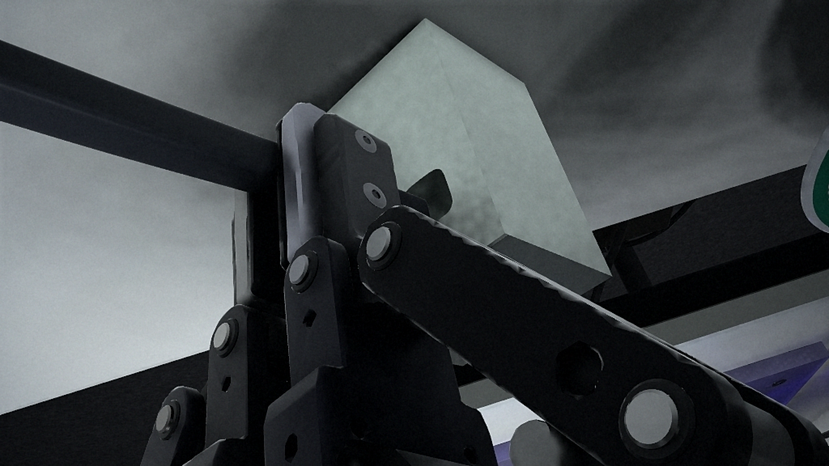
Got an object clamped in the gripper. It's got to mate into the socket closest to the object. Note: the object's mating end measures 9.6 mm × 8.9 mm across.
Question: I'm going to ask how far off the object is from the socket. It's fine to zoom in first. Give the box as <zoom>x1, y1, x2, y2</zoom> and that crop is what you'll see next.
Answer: <zoom>300, 100, 510, 310</zoom>
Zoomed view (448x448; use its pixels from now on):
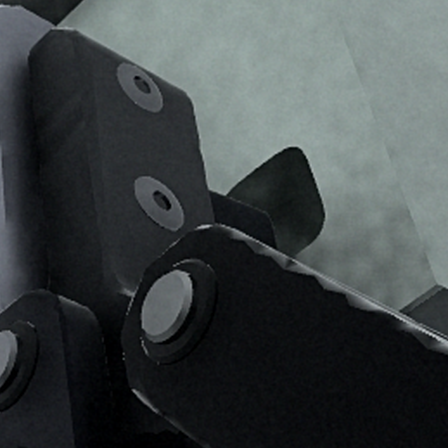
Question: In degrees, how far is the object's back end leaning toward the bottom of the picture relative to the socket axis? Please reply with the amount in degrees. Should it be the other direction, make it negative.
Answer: 1.5
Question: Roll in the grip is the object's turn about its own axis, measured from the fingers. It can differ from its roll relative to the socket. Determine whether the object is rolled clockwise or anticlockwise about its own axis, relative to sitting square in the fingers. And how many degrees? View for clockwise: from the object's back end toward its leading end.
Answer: 11.4° clockwise
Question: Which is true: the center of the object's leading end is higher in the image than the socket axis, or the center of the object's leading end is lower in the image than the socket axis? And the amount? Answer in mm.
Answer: 5 mm lower
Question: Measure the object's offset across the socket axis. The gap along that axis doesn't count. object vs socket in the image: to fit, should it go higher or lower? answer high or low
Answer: high
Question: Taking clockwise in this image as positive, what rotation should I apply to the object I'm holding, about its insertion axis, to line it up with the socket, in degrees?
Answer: -10.0°
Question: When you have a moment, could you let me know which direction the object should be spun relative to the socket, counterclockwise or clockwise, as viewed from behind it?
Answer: Counterclockwise
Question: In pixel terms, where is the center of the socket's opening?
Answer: (270, 214)
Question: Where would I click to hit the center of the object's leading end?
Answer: (250, 256)
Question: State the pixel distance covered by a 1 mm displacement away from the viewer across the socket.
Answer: 6.3
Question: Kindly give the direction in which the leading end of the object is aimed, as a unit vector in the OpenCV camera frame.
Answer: [0.69, 0.21, 0.69]
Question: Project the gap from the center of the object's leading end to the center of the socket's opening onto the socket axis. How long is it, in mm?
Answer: 1 mm
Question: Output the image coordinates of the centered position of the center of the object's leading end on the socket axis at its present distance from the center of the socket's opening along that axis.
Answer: (263, 211)
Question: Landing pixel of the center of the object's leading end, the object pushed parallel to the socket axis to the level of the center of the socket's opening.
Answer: (257, 259)
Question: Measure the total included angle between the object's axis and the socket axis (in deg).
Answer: 1.5
